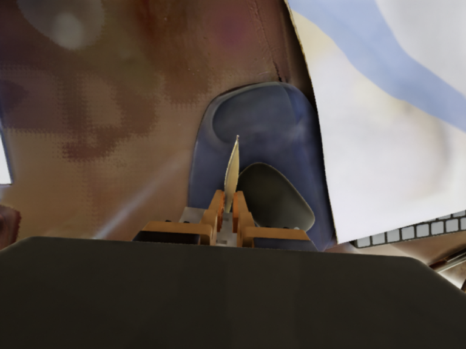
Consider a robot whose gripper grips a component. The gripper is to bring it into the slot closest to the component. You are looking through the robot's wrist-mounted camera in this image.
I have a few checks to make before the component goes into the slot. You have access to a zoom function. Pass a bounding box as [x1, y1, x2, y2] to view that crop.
[170, 150, 270, 250]
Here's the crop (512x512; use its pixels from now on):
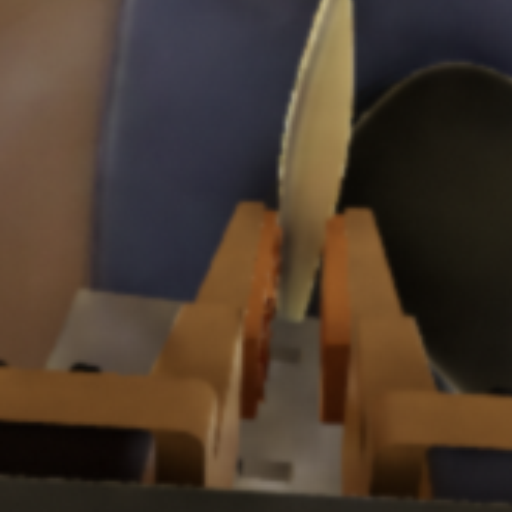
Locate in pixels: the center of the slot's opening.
[279, 353]
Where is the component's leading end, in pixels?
[290, 318]
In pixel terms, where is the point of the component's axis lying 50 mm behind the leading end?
[328, 57]
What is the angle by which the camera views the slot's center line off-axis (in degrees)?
38.3°
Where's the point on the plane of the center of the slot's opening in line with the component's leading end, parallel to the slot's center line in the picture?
[284, 354]
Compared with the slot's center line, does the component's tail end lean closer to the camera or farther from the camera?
Farther
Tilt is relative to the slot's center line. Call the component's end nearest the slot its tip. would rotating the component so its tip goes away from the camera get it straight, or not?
yes
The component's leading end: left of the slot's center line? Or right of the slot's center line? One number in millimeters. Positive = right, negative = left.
1
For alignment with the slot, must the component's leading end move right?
No
